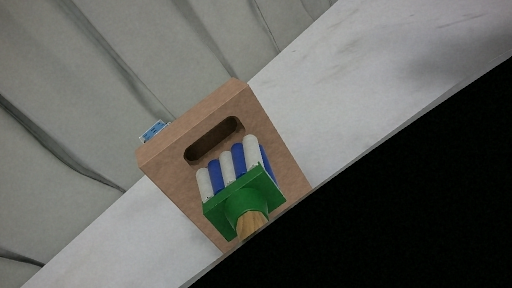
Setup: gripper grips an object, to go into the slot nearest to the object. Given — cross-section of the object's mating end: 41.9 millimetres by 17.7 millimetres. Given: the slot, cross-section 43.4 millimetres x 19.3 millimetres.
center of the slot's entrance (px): x=215, y=143
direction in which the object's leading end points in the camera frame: [-0.20, -0.32, 0.93]
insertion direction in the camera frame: [-0.40, -0.34, 0.85]
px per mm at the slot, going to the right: 1.5
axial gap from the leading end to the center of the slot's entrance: 26 mm
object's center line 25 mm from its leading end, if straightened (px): x=245, y=180
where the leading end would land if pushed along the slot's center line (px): x=216, y=146

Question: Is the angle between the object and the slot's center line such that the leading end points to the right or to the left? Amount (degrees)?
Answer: 12° right

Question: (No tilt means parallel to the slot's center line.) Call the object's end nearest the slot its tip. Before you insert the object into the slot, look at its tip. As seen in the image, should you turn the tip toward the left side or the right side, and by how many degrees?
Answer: The left side, 12 degrees

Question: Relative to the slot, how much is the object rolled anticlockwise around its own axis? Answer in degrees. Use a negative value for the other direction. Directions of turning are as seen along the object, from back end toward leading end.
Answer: 1

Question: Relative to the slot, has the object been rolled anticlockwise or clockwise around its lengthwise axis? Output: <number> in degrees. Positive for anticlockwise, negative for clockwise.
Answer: 1

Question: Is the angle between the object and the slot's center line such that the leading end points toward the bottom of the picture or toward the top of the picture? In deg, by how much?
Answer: 2° down

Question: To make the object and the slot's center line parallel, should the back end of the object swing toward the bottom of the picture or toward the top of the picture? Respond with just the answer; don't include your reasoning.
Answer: down

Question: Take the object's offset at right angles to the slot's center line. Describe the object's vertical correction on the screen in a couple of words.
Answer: Move it up

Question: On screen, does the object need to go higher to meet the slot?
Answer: Yes
